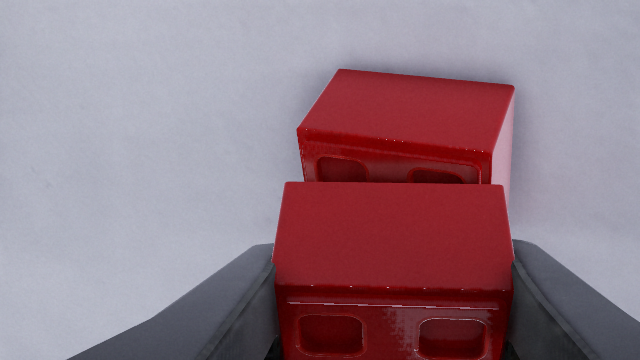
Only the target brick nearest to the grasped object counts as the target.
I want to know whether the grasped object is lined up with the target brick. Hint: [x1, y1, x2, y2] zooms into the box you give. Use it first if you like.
[270, 40, 590, 360]
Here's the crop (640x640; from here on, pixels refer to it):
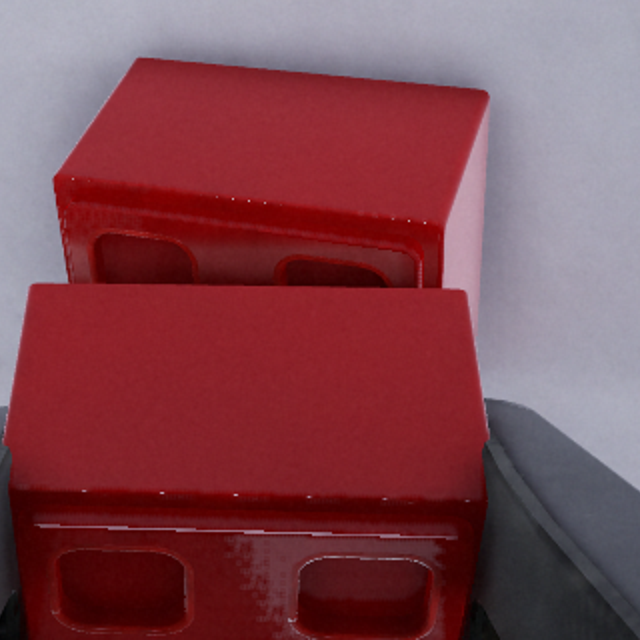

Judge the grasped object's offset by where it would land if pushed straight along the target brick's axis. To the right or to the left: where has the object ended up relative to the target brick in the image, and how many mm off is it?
To the right, 2 mm

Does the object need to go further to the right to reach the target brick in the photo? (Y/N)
N

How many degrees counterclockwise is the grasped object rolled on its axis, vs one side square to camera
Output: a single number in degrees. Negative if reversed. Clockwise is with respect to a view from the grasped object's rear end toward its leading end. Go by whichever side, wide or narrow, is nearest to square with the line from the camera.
0

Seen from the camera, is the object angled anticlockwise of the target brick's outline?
No

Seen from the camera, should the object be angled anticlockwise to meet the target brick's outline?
Yes

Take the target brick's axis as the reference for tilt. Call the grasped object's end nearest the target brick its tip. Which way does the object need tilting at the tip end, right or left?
Right

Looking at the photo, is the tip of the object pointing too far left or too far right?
It's pointing too far left.

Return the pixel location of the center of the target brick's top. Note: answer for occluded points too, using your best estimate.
[241, 368]

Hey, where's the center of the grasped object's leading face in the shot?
[242, 432]

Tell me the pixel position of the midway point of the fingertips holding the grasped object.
[241, 470]

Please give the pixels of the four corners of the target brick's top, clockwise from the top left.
[57, 202], [421, 250], [414, 524], [97, 462]

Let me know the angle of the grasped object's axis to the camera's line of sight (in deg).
48

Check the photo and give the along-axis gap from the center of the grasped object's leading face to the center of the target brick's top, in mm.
7

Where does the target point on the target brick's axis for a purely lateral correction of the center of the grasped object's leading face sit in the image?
[216, 423]

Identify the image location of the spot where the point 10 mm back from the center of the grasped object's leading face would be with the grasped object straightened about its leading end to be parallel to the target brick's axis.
[202, 524]

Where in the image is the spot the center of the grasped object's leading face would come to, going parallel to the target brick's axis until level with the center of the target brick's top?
[266, 376]
